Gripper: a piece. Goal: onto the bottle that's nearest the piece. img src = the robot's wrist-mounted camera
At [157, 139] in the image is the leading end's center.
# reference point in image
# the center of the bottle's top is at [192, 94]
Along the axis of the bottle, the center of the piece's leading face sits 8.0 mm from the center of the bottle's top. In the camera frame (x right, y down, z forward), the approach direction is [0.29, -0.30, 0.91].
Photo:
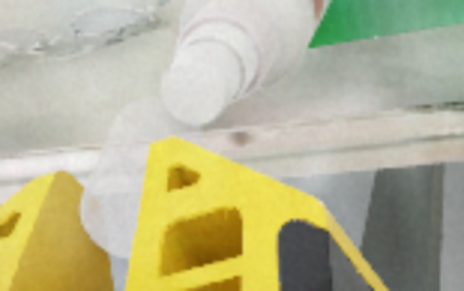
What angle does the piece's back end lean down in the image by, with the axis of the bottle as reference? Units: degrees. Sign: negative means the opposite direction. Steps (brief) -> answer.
Leading end at [157, 139]
20 mm back along its center line: [135, 202]
If it were straight, that would be at [120, 186]
The difference has a component of 14.8 px down in the image
At about 5.84 px/mm, that's 14.8 / 5.84 = 2.5 mm
Its back end leans asin(2.5 / 20) = 7° that way, so its leading end points up in the image
=> 7
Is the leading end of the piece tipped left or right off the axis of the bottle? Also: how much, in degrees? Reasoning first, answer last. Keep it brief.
Leading end at [157, 139]
20 mm back along its center line: [135, 202]
If it were straight, that would be at [120, 186]
The difference has a component of 13.5 px right
At about 6.16 px/mm, that's 13.5 / 6.16 = 2.2 mm
Its back end leans asin(2.2 / 20) = 6° that way, so its leading end points left
=> left, 6 degrees
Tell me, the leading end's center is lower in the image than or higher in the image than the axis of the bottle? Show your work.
Leading end at [157, 139], bottle at [192, 94]
Gap along the axis ≈ 8.0 mm
Pushed straight on, it lands at [170, 122]
Its miss has a component of 30.5 px down in the image
Scale that way ≈ 5.2 px/mm
Offset = 30.5 / 5.2 = 5.9 mm
=> lower
